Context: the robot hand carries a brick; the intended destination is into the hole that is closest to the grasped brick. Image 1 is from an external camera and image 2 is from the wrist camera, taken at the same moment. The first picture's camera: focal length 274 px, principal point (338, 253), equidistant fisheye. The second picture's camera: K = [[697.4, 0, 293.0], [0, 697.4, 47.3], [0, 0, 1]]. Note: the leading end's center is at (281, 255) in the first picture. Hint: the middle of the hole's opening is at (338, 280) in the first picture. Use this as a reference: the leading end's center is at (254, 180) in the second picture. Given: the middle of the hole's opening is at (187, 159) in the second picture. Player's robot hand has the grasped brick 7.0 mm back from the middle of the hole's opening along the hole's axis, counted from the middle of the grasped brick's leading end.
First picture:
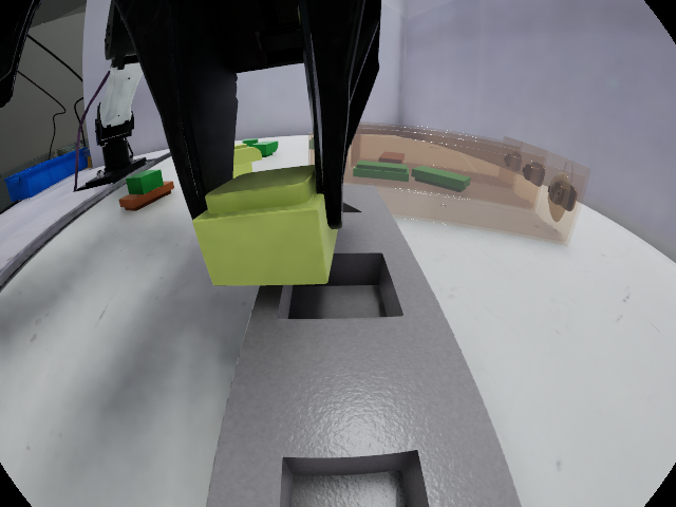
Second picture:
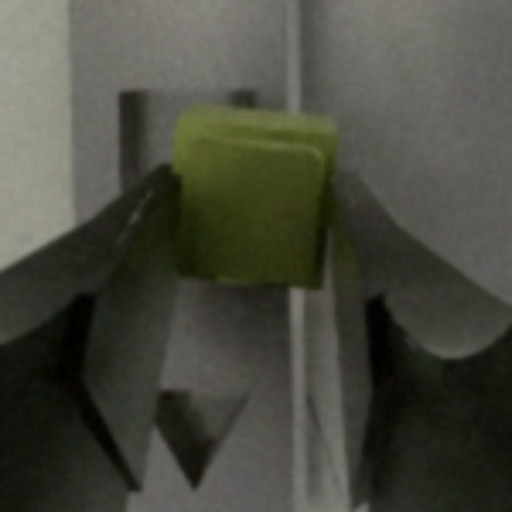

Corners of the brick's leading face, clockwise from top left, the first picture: (251, 236), (338, 231), (327, 284), (212, 286)
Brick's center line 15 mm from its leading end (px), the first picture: (271, 208)
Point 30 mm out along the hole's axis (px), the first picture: (339, 183)
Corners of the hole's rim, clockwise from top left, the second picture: (117, 90), (255, 89), (257, 229), (121, 227)
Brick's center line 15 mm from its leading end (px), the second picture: (251, 200)
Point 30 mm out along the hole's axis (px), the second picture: (148, 189)
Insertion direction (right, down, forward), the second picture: [0.10, -0.03, 0.99]
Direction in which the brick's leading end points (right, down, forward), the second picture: [-0.01, -0.08, 1.00]
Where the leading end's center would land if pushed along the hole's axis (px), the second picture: (259, 173)
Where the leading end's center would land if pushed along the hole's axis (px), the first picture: (283, 274)

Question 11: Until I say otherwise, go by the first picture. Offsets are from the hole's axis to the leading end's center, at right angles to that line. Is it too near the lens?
No

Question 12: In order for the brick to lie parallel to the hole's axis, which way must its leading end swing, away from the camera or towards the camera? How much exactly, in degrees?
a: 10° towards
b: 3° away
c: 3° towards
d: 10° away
b

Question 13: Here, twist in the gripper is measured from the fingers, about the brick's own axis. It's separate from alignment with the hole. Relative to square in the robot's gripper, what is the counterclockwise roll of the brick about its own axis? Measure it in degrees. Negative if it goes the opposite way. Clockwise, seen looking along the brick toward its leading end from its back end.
-5

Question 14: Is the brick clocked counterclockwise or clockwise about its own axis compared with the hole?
Clockwise

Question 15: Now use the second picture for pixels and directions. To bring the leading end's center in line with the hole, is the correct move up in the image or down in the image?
Up

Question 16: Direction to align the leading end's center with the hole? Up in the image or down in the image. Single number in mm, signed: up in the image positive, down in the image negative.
+3
